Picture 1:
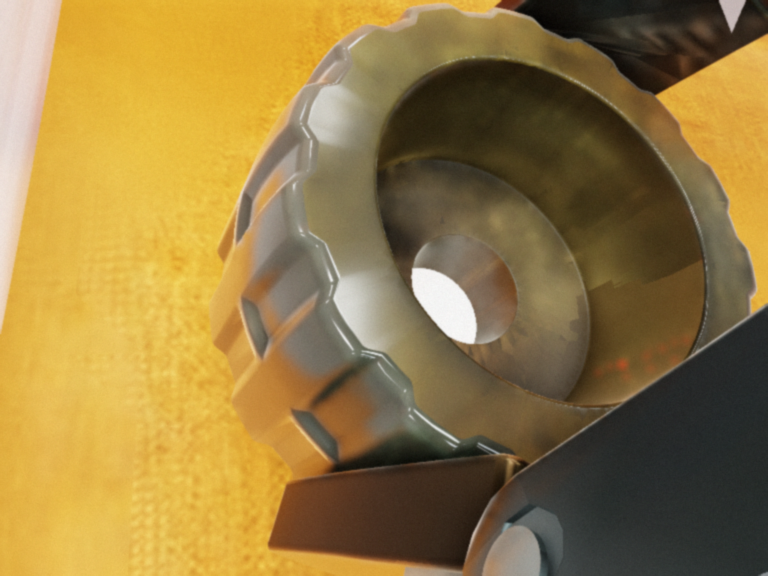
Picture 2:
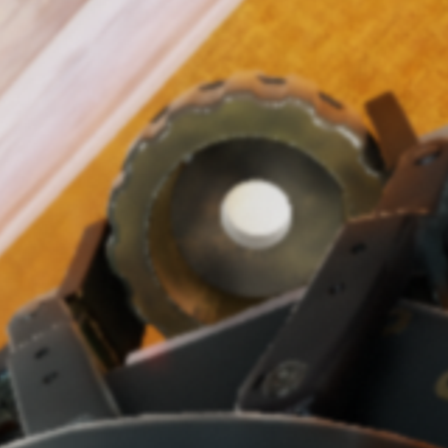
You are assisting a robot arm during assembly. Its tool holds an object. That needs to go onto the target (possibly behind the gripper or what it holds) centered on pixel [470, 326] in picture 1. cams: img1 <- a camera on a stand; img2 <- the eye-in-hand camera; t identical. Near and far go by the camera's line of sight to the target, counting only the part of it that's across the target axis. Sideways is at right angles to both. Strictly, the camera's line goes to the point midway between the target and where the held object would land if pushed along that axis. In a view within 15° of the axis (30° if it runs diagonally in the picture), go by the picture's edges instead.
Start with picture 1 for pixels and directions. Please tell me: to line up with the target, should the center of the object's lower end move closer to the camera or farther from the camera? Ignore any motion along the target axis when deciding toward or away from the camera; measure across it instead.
farther

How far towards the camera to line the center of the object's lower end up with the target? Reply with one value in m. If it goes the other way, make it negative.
-0.0074

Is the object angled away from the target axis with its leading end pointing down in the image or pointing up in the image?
up

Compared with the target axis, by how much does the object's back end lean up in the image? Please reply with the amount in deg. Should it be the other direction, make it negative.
-1.7

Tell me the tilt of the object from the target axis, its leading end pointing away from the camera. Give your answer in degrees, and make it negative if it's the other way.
-0.6
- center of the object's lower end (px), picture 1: (426, 319)
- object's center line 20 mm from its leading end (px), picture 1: (498, 261)
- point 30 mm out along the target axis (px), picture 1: (588, 234)
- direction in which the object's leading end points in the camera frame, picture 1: [-0.38, 0.38, 0.84]
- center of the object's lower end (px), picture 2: (259, 202)
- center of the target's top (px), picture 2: (289, 223)
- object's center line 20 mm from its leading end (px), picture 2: (254, 224)
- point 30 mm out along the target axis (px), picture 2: (285, 256)
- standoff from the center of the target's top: 0.0033 m
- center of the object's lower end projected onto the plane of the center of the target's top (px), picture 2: (259, 199)
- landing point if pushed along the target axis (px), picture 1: (417, 327)
